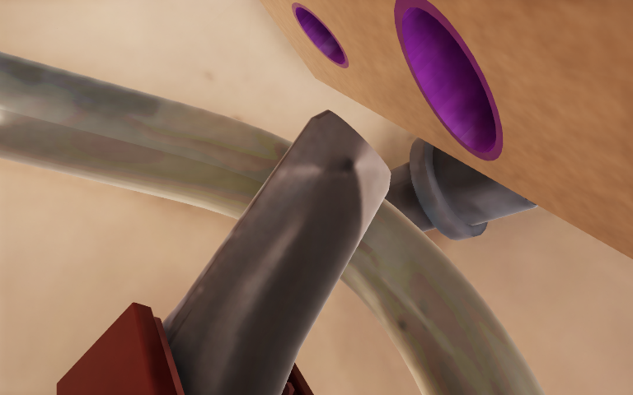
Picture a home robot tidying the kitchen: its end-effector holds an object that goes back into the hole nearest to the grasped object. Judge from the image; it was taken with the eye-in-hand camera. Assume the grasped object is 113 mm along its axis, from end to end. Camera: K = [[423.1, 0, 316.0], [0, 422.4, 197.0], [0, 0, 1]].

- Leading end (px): x=361, y=145
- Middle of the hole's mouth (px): x=450, y=90
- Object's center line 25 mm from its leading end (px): x=300, y=240
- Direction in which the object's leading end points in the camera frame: [0.54, -0.84, 0.09]
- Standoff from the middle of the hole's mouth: 16 mm
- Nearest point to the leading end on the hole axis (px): x=387, y=152
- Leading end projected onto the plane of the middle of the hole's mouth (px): x=413, y=94
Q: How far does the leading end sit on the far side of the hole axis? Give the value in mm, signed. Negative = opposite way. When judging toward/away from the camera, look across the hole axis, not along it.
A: 16
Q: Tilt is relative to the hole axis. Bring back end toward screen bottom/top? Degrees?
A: Toward screen top, 13°
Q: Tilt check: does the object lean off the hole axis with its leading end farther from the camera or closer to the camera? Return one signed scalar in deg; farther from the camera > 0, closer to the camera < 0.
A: 5
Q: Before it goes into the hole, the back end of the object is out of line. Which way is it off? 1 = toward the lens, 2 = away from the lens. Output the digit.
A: 1
